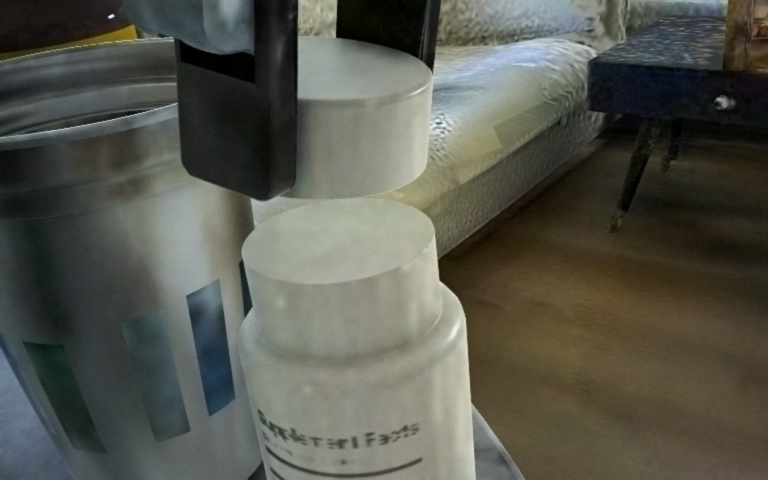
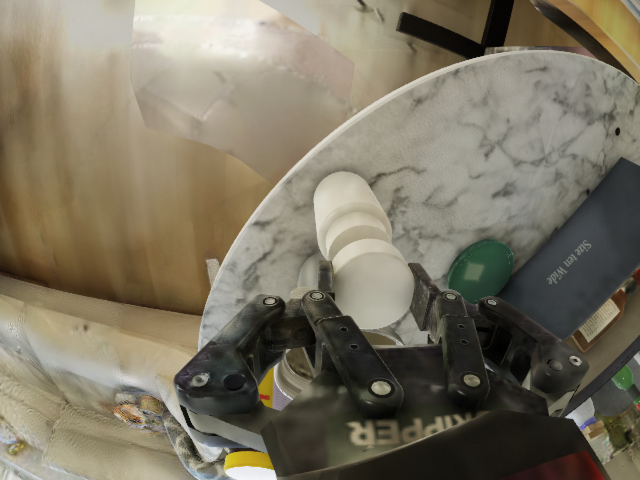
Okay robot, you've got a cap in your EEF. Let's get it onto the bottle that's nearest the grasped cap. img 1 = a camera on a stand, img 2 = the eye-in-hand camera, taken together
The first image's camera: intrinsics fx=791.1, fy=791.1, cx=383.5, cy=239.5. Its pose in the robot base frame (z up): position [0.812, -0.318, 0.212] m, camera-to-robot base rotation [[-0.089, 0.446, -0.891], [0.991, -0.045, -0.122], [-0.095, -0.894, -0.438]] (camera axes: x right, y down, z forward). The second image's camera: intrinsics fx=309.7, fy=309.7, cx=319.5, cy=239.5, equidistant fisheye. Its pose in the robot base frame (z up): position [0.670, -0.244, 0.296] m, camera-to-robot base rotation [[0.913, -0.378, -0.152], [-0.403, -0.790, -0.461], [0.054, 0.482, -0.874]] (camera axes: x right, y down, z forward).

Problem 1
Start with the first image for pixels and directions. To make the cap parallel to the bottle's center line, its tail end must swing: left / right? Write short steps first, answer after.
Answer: Leading end at (314, 153)
10 mm back along its center line: (315, 106)
If it were straight, that would be at (307, 106)
The difference has a component of 7.4 px right
At about 5.03 px/mm, that's 7.4 / 5.03 = 1.5 mm
Its tail end leans asin(1.5 / 10) = 9° that way, so its leading end points left
So: Left
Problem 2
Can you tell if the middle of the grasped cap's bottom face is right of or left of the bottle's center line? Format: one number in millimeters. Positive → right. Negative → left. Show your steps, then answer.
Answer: Leading end at (314, 153), bottle at (337, 235)
Gap along the axis ≈ 18.8 mm
Pushed straight on, it lands at (326, 235)
Its miss has a component of 11.6 px left
Scale that way ≈ 4.66 px/mm
Offset = 11.6 / 4.66 = 2.5 mm
So: -2.5
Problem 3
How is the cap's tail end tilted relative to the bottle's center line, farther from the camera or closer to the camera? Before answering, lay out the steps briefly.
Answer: If it were straight, the cap would be seen about 71° from end-on
It's seen about 68° from end-on
Its tail end leans 71 - 68 = 3° closer to the camera, so its leading end points farther from the camera
So: Closer
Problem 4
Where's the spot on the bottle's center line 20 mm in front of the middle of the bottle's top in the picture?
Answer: (325, 147)
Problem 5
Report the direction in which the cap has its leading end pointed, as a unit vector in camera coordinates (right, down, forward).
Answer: [-0.06, 0.88, 0.47]
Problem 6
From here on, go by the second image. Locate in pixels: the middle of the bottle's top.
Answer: (361, 255)
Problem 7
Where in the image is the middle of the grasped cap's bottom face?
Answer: (368, 277)
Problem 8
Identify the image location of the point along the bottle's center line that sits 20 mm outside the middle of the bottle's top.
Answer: (367, 274)
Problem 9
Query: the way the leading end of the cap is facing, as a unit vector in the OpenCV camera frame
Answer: [-0.01, -0.35, 0.94]
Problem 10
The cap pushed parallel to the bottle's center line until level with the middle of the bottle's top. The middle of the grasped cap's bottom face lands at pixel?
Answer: (362, 259)
